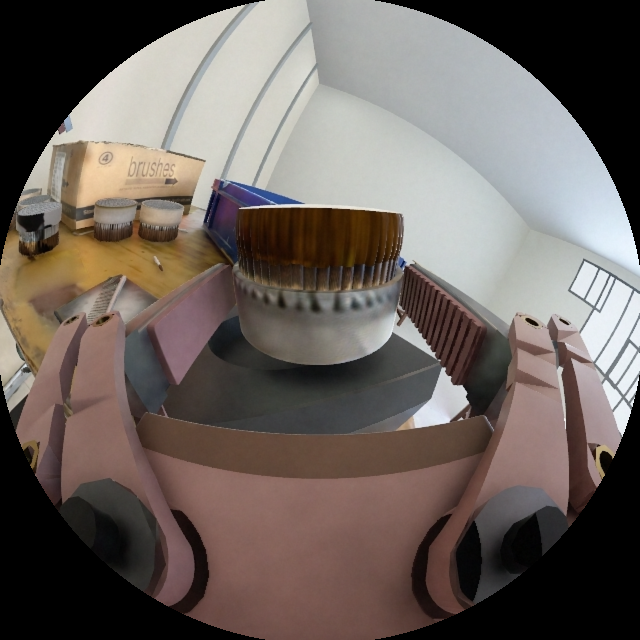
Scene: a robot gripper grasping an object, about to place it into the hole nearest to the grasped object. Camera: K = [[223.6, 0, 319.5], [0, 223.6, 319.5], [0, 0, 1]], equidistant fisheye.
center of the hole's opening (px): [277, 331]
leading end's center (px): [316, 314]
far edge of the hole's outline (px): [281, 309]
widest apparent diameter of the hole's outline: 140 px
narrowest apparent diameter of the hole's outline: 60 px
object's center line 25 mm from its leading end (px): [317, 270]
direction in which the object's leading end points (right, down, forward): [-0.03, 0.86, 0.51]

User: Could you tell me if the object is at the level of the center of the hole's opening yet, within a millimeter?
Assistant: no
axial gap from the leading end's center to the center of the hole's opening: 14.4 mm
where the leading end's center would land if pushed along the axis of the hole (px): [315, 338]

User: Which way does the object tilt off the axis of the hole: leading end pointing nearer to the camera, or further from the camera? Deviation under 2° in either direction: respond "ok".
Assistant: further

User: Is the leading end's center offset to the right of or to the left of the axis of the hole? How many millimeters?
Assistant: right, 22.4 mm

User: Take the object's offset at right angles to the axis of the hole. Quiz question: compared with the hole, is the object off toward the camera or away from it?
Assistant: Toward it

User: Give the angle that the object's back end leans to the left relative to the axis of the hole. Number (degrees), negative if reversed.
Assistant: 1.3

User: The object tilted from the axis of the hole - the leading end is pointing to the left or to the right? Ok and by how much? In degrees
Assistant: right, 1.3°
